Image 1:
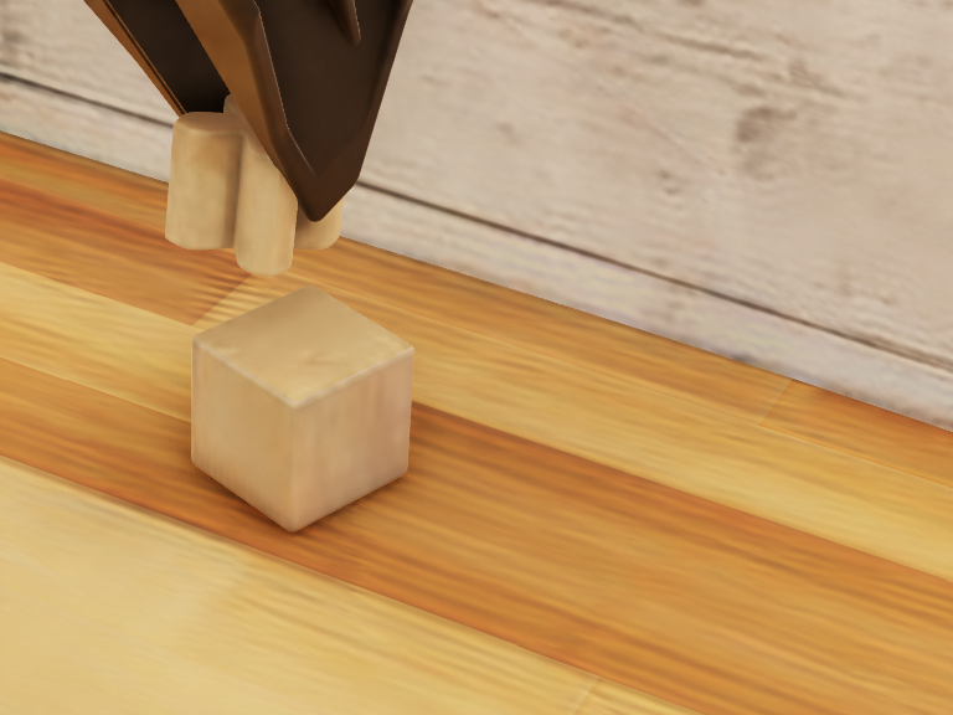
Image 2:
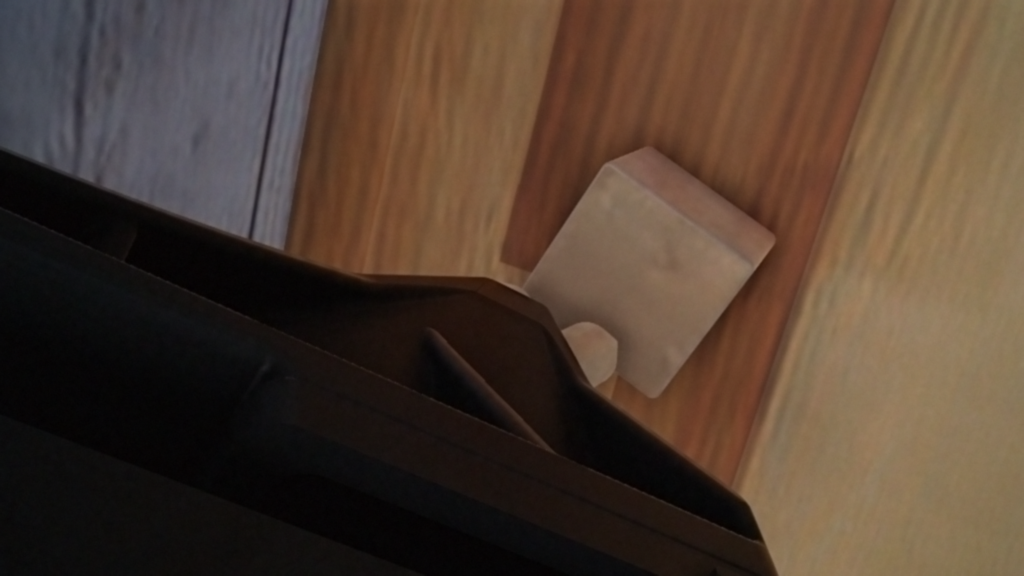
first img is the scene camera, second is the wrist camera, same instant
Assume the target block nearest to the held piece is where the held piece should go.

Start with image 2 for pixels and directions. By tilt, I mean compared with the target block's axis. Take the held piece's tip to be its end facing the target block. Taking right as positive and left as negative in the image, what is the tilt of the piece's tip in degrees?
6°
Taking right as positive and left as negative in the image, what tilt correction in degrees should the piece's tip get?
-6°
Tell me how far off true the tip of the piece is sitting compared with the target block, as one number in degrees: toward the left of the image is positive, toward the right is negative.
-6°
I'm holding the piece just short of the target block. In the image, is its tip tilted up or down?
Down
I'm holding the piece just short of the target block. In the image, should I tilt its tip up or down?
Up
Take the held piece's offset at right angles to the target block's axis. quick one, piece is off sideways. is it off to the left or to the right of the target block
to the left
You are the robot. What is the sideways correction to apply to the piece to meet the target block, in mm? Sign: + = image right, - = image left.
+12.5 mm
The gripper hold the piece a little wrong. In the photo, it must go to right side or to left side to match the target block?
Right side
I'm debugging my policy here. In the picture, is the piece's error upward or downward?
Downward
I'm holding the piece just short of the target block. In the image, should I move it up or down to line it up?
up
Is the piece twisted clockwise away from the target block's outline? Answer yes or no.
No
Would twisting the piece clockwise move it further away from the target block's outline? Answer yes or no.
No
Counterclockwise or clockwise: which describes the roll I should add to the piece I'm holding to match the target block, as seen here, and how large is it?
Clockwise, 16°.
